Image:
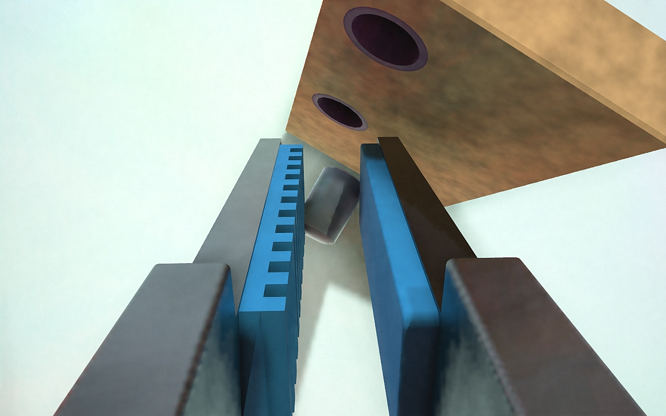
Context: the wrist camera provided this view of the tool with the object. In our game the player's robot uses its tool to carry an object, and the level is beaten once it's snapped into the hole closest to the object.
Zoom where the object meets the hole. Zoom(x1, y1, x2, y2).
zoom(260, 60, 490, 290)
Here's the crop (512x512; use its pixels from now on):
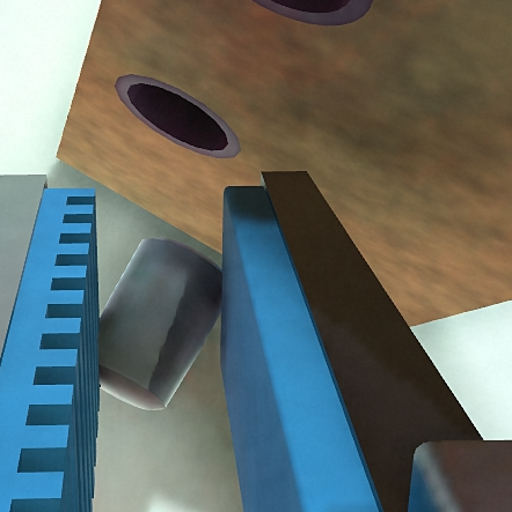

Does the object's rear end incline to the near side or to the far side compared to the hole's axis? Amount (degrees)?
4° to the near side

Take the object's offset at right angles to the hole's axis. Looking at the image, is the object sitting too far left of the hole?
No

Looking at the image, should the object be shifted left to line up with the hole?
Yes

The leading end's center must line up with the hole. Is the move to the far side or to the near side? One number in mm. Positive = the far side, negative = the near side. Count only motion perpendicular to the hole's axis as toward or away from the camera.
2.7

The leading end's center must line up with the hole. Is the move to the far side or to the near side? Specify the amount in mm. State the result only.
2.7 mm to the far side

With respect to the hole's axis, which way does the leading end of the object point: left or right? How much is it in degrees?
0°

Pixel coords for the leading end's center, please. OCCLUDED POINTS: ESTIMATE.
x=188, y=260

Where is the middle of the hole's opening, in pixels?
x=177, y=118

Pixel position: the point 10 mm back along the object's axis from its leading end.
x=132, y=365

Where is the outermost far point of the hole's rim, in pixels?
x=169, y=135

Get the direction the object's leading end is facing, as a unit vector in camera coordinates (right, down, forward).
[0.46, -0.85, 0.24]

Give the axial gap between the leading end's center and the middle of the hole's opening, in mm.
11.2

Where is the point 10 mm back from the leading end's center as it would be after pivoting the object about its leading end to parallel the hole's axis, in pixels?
x=130, y=366

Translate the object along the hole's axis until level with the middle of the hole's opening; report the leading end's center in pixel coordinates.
x=251, y=147
